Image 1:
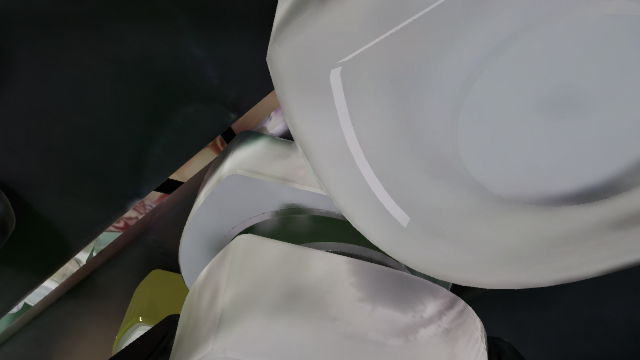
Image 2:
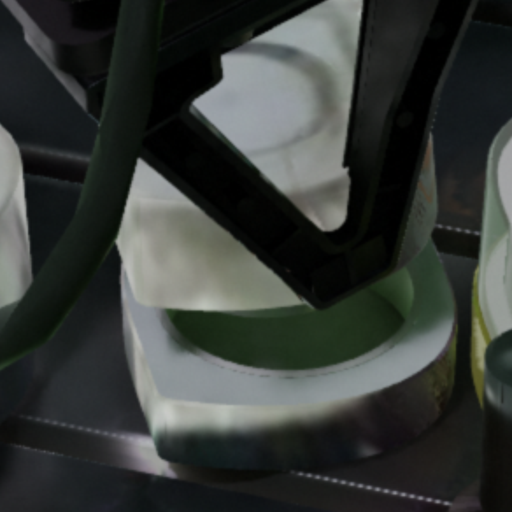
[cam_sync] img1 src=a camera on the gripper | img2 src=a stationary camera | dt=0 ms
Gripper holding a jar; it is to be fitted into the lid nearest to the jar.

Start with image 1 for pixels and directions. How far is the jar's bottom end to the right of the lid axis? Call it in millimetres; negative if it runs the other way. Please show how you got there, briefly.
Leading end at (332, 305), lid at (312, 280)
Gap along the axis ≈ 6.1 mm
Pushed straight in, it lands at (334, 280)
Its miss has a component of 21.8 px to the right
Scale that way ≈ 4.9 px/mm
Offset = 21.8 / 4.9 = 4.4 mm
Answer: 4.4
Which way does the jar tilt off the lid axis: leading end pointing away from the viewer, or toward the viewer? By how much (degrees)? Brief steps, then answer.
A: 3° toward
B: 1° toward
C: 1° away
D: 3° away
Leading end at (332, 305)
10 mm back along its center line: (329, 350)
If it were straight, that would be at (328, 351)
The difference has a component of 1.5 px toward the viewer
At about 2.9 px/mm, that's 1.5 / 2.9 = 0.5 mm
Its back end leans asin(0.5 / 10) = 3° that way, so its leading end points away from the viewer
Answer: D
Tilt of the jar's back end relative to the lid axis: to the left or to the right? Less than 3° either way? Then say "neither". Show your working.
Leading end at (332, 305)
10 mm back along its center line: (329, 350)
If it were straight, that would be at (328, 351)
The difference has a component of 0.2 px to the right
At about 5.49 px/mm, that's 0.2 / 5.49 = 0.0 mm
Its back end leans asin(0.0 / 10) = 0° that way
Answer: neither
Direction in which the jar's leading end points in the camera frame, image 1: [0.08, -0.63, 0.77]
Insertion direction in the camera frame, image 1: [0.08, -0.67, 0.73]
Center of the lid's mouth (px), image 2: (288, 290)
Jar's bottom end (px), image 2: (272, 243)
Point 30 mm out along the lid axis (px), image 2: (287, 129)
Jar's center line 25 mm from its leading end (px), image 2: (262, 111)
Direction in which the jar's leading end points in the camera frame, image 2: [0.05, 0.80, 0.59]
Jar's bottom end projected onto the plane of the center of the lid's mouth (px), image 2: (272, 275)
